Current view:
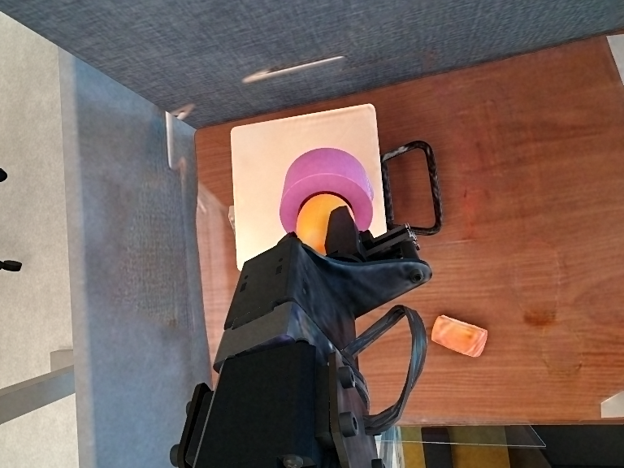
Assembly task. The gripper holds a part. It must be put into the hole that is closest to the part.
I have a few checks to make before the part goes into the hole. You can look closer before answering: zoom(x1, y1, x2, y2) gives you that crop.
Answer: zoom(240, 150, 420, 330)
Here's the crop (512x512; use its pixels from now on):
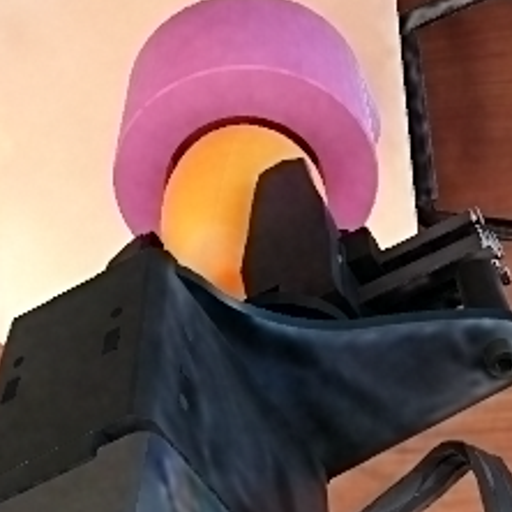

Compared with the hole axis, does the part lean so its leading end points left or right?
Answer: right

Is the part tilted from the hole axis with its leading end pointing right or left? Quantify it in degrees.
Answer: right, 8 degrees

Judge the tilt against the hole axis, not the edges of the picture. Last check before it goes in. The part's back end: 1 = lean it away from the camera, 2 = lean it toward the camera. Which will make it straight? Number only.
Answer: 1

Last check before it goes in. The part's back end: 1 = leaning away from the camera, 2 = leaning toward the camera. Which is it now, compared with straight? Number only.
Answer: 2

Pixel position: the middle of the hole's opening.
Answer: (245, 185)

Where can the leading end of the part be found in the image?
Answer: (248, 201)

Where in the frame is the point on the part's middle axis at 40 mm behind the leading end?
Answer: (221, 260)

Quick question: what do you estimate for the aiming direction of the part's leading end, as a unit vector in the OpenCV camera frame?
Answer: [0.17, -0.32, 0.93]

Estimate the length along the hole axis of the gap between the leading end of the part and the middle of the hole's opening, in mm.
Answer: 6.3 mm

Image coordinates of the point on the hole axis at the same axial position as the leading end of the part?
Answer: (245, 201)

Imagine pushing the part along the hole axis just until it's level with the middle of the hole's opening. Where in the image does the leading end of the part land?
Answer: (248, 186)

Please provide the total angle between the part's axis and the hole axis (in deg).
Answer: 20 degrees
